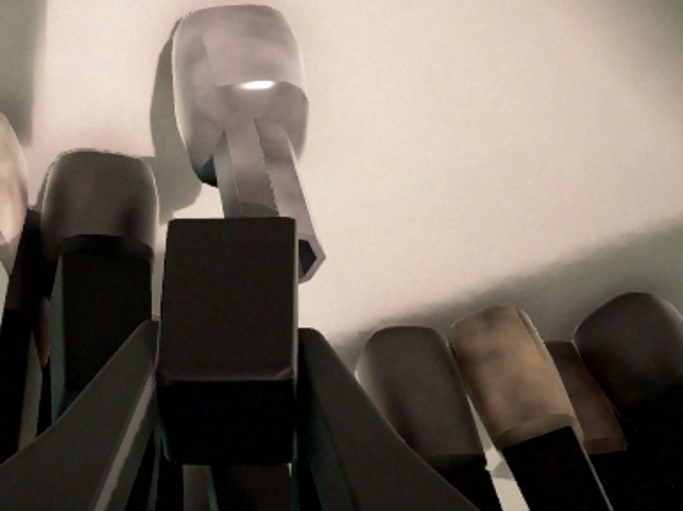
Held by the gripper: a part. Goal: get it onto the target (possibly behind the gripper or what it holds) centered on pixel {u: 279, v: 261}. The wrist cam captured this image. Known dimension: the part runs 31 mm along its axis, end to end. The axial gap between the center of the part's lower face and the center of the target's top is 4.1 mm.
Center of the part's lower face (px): (234, 271)
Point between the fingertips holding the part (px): (228, 357)
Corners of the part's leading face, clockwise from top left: (166, 218), (298, 216), (298, 321), (176, 321)
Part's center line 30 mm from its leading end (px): (227, 417)
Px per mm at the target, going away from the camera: 4.1
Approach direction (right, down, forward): [-0.10, -0.65, 0.75]
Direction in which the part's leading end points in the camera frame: [0.08, -0.47, 0.88]
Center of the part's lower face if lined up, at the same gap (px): (284, 280)
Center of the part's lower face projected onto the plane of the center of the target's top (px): (230, 251)
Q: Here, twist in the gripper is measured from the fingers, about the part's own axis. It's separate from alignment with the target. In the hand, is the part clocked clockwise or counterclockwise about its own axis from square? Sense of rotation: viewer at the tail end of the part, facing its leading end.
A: Counterclockwise
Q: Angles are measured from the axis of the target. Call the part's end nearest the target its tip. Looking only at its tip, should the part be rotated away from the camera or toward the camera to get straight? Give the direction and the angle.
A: Toward the camera, 14°
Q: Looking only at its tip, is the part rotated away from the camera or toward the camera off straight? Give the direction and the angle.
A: Away from the camera, 14°
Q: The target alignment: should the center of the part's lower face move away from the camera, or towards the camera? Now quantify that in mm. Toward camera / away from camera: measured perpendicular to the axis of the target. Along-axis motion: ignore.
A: Away, 5 mm
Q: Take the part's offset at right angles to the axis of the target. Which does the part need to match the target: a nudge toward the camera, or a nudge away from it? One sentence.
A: It needs a nudge away from the camera.
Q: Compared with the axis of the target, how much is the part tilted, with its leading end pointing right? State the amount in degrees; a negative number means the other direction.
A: 7
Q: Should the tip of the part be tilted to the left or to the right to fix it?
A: The tip should be tilted to the left.
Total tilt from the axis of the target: 16 deg
